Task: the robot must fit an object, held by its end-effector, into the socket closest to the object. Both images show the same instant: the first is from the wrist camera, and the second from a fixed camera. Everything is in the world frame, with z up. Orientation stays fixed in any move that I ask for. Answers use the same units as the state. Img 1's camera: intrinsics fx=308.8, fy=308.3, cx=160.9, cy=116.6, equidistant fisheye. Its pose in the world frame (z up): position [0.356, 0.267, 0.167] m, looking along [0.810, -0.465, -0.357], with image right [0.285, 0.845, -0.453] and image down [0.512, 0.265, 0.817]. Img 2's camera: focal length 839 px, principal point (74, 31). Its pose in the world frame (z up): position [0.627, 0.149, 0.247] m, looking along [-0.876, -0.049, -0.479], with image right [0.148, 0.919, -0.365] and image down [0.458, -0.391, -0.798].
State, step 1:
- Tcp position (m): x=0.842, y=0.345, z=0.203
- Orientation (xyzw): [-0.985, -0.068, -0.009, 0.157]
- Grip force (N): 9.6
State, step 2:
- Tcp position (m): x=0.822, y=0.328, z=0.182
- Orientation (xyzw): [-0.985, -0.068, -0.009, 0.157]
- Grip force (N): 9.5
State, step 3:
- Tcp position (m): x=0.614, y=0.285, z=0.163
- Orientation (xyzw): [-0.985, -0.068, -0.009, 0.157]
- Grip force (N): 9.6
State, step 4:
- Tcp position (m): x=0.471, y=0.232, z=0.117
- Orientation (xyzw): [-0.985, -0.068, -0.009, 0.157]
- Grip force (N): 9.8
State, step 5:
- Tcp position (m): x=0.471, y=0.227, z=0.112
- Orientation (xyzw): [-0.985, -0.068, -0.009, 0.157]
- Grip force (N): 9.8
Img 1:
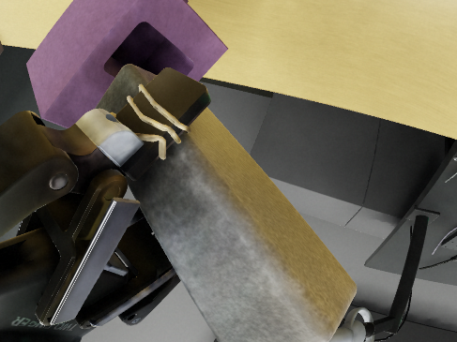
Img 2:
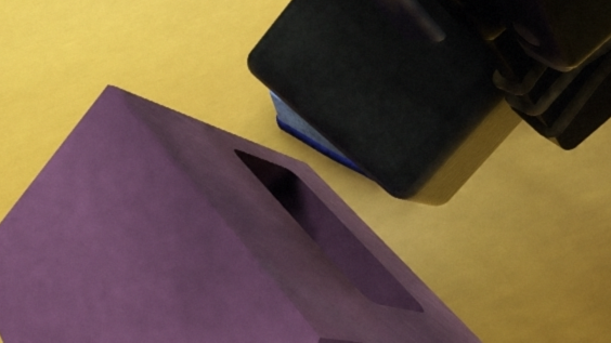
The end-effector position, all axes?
x=0.471, y=0.227, z=0.112
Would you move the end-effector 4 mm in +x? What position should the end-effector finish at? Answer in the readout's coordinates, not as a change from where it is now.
x=0.475, y=0.227, z=0.112
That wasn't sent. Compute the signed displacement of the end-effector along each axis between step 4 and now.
x=0.000, y=-0.005, z=-0.005
